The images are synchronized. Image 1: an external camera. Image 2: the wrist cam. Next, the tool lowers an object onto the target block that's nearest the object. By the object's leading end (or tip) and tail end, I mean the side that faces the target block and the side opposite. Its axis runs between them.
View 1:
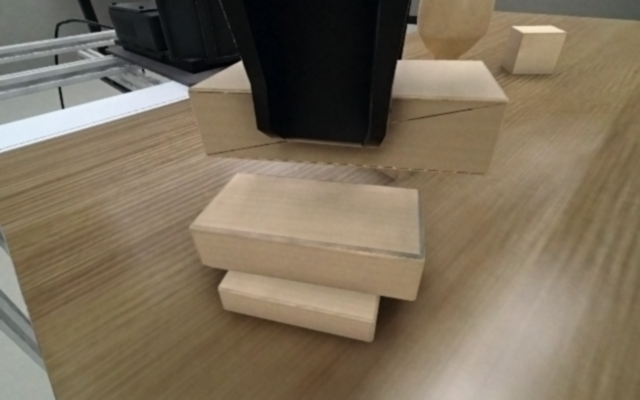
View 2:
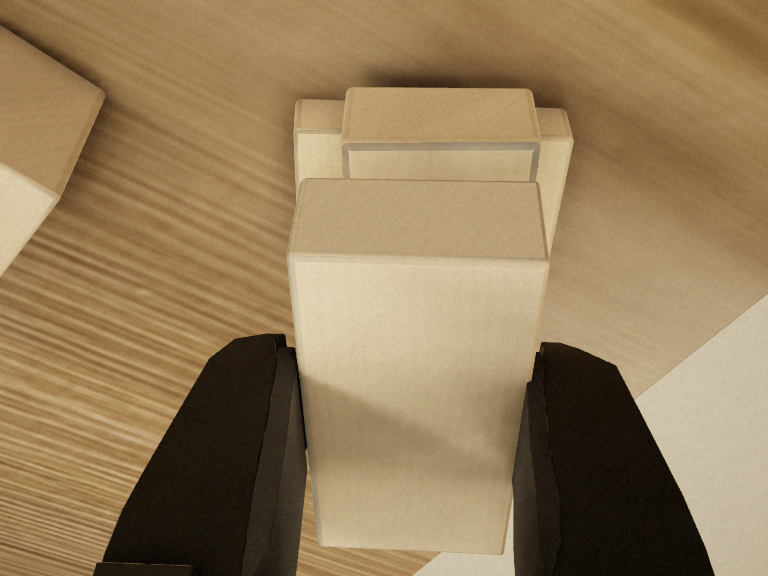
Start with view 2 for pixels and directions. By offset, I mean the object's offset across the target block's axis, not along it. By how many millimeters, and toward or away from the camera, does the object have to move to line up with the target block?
9 mm away from the camera.
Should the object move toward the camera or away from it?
away
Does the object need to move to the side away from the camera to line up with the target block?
Yes
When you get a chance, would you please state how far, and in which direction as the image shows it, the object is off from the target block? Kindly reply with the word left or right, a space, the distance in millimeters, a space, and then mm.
left 3 mm
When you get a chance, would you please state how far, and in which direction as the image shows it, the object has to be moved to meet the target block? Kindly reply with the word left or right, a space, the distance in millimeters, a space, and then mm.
right 3 mm
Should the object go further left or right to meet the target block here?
right
